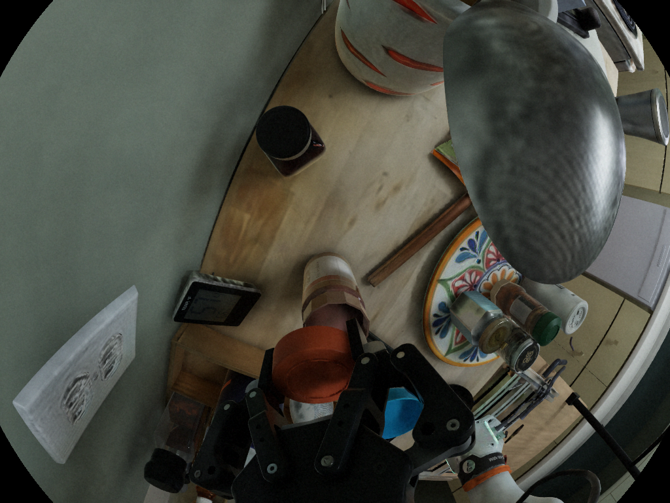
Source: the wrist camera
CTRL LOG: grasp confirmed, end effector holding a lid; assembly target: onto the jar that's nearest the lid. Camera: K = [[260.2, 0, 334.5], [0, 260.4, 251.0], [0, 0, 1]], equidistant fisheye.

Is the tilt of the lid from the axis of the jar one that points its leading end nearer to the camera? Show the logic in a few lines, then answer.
If it were straight, the lid would be seen about 42° from end-on
It's seen about 46° from end-on
Its rear end leans 46 - 42 = 4° further from the camera, so its leading end points nearer to the camera
So: yes

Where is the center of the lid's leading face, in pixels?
(316, 357)

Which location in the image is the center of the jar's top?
(336, 330)

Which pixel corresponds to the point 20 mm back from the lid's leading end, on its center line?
(318, 380)

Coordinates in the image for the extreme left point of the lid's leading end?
(273, 361)

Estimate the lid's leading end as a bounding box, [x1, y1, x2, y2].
[273, 325, 359, 383]

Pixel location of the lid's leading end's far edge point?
(320, 383)

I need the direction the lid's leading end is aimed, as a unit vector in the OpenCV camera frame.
[-0.11, -0.39, 0.92]

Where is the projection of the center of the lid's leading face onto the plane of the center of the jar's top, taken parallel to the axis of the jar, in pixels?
(315, 334)
